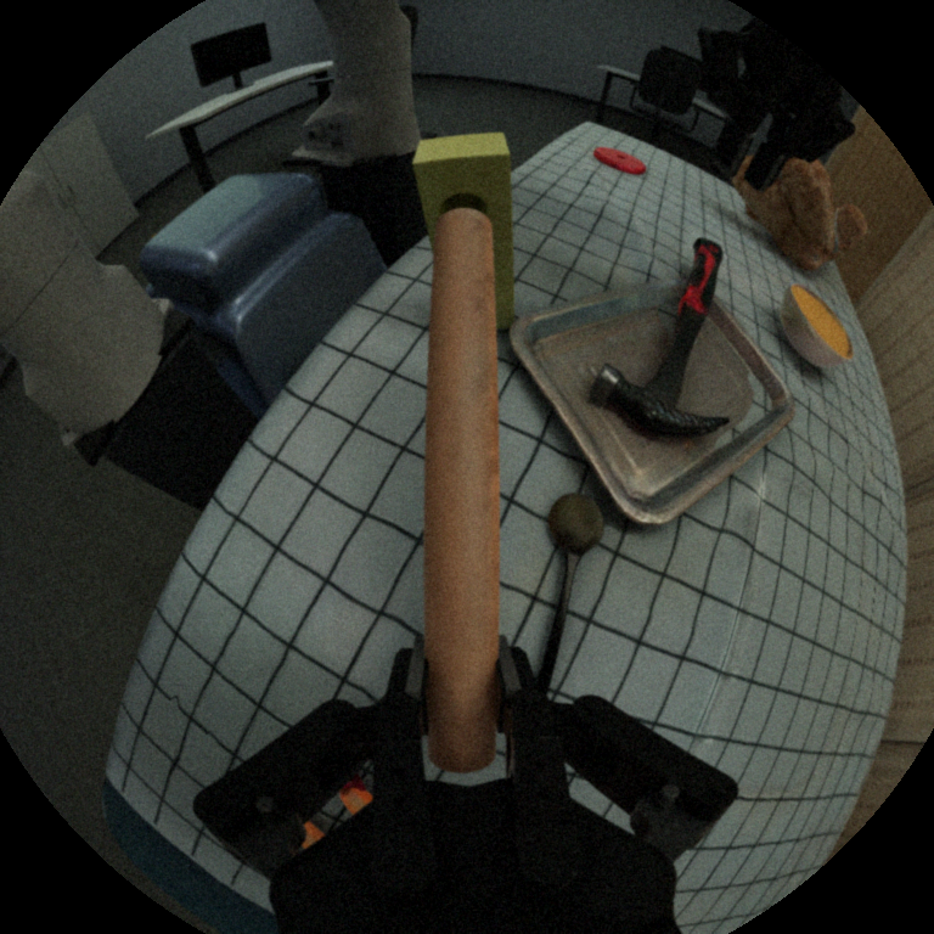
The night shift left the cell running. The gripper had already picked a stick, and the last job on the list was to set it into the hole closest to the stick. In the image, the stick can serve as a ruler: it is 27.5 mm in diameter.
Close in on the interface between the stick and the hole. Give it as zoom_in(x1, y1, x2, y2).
zoom_in(240, 100, 600, 460)
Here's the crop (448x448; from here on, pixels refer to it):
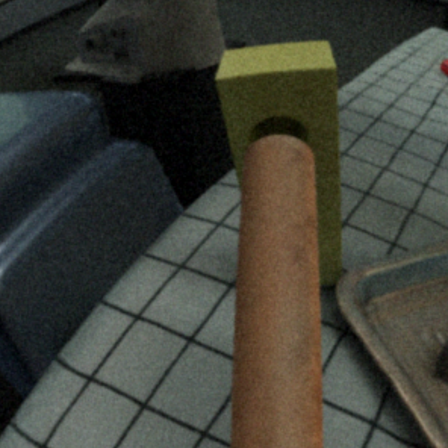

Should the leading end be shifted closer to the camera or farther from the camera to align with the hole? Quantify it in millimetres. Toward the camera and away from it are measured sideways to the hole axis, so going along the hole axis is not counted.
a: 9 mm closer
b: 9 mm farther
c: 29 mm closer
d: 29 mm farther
b
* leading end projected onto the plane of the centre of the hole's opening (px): (279, 126)
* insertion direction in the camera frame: [0.00, -0.93, 0.37]
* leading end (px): (279, 157)
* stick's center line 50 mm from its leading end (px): (278, 257)

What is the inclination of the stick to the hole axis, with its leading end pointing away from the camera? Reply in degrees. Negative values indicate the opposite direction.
-13

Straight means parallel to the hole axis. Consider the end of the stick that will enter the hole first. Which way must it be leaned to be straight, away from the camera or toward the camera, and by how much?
Away from the camera, 13°
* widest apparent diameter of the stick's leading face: 70 px
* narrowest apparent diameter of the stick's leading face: 47 px
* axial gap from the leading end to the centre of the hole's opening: 29 mm
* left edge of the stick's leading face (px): (244, 158)
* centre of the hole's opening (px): (279, 142)
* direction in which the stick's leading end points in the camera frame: [0.00, -0.99, 0.15]
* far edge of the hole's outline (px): (278, 168)
